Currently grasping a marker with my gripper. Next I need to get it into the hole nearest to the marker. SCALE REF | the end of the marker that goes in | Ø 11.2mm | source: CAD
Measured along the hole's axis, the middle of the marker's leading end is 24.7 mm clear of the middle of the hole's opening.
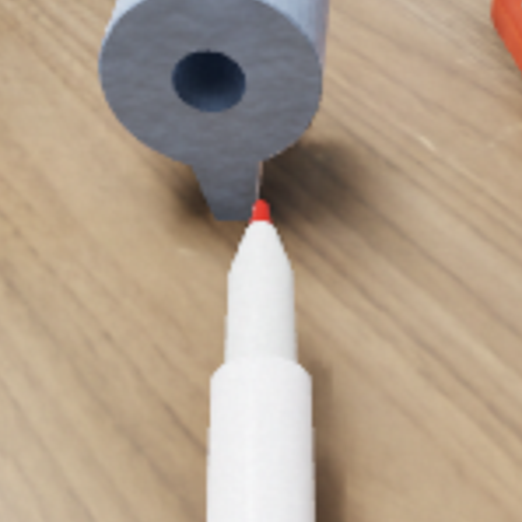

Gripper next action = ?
Swing the marker's back end 6.7° left and 6.6° towards the camera, pivoting on its leading end. Move the marker 1.35 cm left and 0.60 cm towards the camera. Then guide it straight in.

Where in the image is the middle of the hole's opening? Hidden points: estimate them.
[209, 82]

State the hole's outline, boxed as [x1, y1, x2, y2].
[171, 50, 246, 112]

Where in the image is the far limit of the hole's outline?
[204, 111]

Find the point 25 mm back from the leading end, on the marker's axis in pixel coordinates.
[261, 314]

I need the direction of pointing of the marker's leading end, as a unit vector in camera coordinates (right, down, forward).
[0.04, -0.71, 0.70]

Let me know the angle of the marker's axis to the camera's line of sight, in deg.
48.9

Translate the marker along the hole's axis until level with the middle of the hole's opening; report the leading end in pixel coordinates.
[272, 118]
